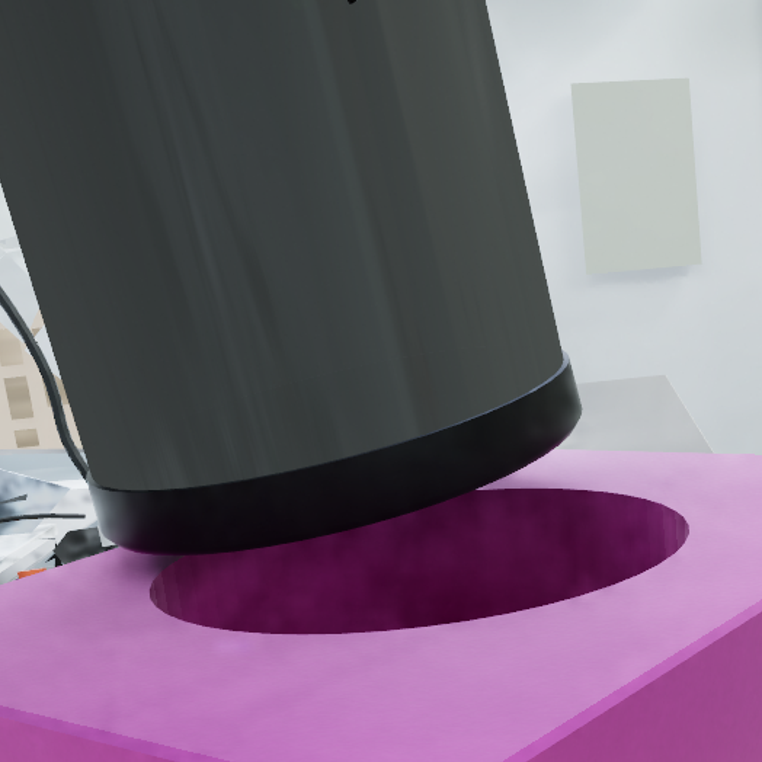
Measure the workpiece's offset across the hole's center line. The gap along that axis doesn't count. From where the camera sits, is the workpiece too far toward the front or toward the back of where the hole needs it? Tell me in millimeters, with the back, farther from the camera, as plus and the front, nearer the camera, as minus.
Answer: +21.2 mm

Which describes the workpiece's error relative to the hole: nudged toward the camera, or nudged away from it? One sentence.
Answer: It's nudged away from the camera.

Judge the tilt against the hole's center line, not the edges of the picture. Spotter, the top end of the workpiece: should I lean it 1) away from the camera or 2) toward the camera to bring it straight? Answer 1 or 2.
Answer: 1

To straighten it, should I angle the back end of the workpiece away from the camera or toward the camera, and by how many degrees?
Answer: Away from the camera, 3 degrees

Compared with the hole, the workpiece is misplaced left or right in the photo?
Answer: Left

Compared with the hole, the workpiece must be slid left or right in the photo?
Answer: Right

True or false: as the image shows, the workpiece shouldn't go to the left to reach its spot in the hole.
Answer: True

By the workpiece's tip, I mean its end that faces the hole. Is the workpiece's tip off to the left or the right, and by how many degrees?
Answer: The right, 7°
